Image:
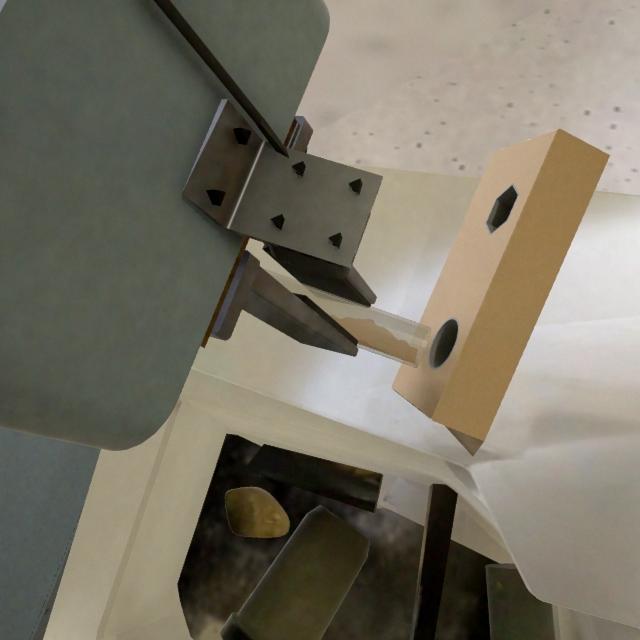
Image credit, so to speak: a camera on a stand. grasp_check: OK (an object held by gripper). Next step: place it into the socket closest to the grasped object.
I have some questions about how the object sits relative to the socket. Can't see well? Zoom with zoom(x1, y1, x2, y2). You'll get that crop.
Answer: zoom(250, 260, 470, 480)
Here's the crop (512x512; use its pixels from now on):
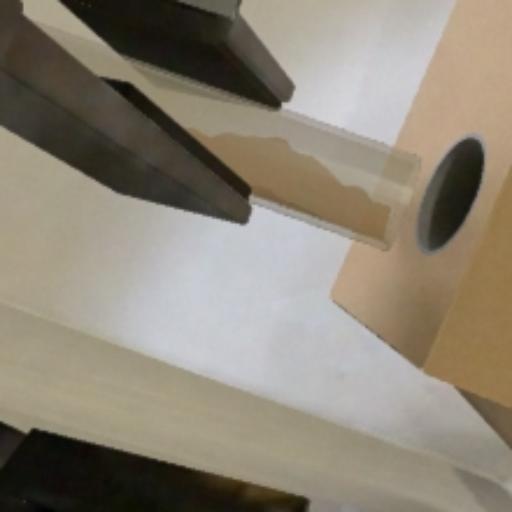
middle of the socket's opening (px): [450, 193]
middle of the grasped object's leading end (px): [403, 204]
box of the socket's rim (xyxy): [417, 137, 484, 250]
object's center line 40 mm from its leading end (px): [205, 133]
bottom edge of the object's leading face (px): [386, 251]
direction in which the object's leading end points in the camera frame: [0.94, 0.33, -0.05]
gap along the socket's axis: 3.7 mm
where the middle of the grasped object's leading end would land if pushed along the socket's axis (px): [420, 211]
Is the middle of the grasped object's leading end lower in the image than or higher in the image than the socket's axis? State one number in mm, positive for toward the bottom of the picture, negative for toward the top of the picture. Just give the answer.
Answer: 5.1
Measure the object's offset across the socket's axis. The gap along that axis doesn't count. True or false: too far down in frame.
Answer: True
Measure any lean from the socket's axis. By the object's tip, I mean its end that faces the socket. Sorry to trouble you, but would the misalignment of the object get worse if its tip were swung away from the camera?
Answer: No
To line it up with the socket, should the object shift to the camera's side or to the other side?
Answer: the camera's side
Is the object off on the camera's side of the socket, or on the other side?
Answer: the other side
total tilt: 15°
